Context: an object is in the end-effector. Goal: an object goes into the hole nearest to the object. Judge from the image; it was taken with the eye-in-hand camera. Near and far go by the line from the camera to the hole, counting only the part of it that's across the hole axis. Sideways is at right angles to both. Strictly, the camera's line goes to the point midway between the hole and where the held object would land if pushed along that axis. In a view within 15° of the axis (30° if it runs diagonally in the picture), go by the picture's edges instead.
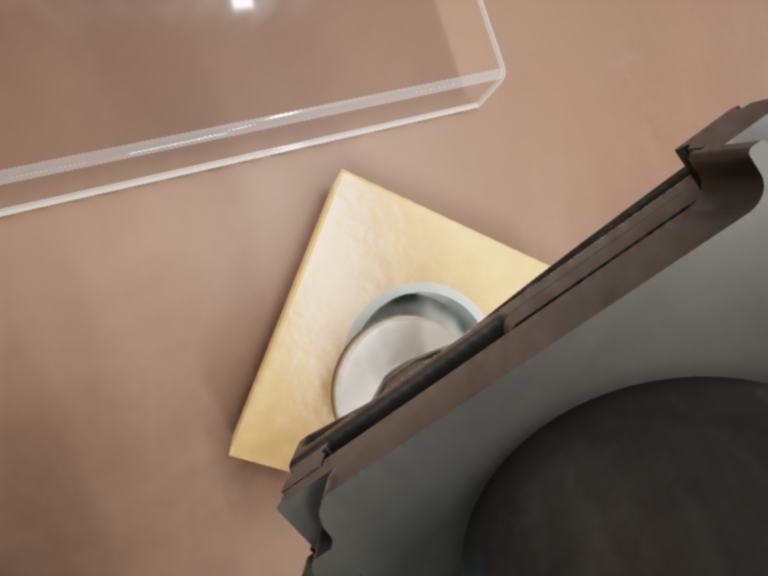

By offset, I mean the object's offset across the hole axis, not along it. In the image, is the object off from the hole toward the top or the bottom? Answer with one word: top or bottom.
bottom
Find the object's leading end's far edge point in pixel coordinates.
(467, 411)
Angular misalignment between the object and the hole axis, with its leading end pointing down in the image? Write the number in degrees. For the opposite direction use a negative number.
-1
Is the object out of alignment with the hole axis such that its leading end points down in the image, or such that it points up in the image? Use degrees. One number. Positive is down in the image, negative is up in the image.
-1
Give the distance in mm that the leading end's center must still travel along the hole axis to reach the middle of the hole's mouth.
4.4 mm
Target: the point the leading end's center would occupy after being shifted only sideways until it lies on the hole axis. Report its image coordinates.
(428, 367)
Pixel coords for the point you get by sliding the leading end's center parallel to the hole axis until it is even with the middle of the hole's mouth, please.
(400, 387)
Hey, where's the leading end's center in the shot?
(404, 389)
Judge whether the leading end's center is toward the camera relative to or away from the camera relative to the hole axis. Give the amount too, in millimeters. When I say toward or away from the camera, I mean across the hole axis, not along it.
Toward, 7.1 mm
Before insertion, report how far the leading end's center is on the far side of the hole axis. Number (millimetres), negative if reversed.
-7.1
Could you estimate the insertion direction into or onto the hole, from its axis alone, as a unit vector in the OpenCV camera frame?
[-0.28, 0.07, 0.96]
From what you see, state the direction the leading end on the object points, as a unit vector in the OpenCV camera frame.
[-0.28, 0.05, 0.96]
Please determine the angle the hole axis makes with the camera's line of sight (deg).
23°
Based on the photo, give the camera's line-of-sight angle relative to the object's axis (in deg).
22°
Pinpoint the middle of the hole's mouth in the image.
(424, 366)
